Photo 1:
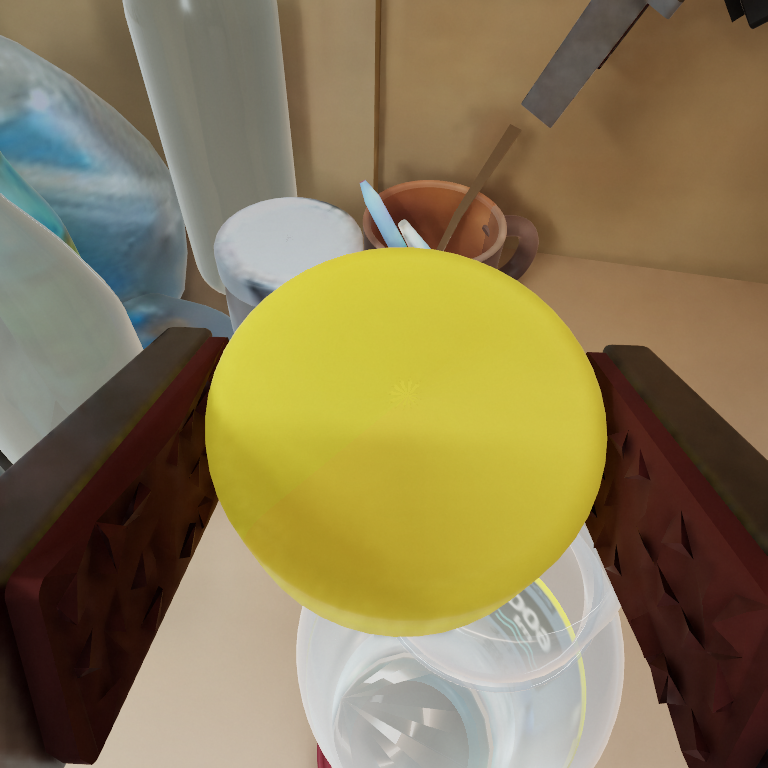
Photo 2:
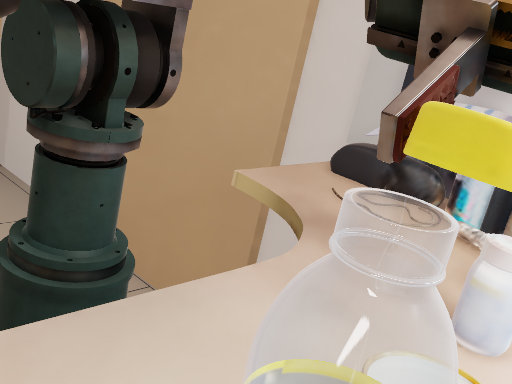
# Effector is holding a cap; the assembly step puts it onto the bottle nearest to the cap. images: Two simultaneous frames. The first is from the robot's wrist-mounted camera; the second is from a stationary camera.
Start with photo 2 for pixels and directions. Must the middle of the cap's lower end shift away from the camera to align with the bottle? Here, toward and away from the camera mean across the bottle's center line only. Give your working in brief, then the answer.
Photo 2: bottom at (467, 175), bottle at (401, 209)
Photo 1: bottom at (400, 457), bottle at (505, 521)
Let g be the gap along the axis, d the offset away from photo 2's camera, and s the offset to the right in photo 2
s ≈ 15.7 mm
In photo 2 it looks 15.2 mm out along the axis: 0.96 g + 0.28 d - 0.01 s = 15.2
In photo 1 it looks 1.6 mm out along the axis: 0.47 g - 0.66 d - 0.58 s = 1.6
Solving: g = 17.2 mm, d = -4.0 mm
Answer: Yes
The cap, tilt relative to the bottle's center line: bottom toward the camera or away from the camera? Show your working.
If it were straight, the cap would be seen about 78° from end-on
It's seen about 89° from end-on
Its top leans 89 - 78 = 11° away from the camera, so its bottom points toward the camera
Answer: Toward
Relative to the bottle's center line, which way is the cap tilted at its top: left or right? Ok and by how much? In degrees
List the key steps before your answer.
Bottom at (467, 175)
10 mm back along its center line: (480, 143)
If it were straight, that would be at (478, 143)
The difference has a component of 2.0 px right
At about 3.57 px/mm, that's 2.0 / 3.57 = 0.6 mm
Its top leans asin(0.6 / 10) = 3° that way, so its bottom points left
Answer: Right, 3°
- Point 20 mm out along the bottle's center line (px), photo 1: (536, 447)
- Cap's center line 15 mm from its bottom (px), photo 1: (406, 405)
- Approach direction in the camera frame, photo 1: [-0.03, 0.62, 0.78]
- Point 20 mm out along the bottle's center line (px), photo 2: (419, 149)
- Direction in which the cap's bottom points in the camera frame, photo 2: [-0.33, 0.93, 0.15]
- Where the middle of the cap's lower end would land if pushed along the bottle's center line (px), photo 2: (450, 228)
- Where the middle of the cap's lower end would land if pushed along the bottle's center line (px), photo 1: (394, 519)
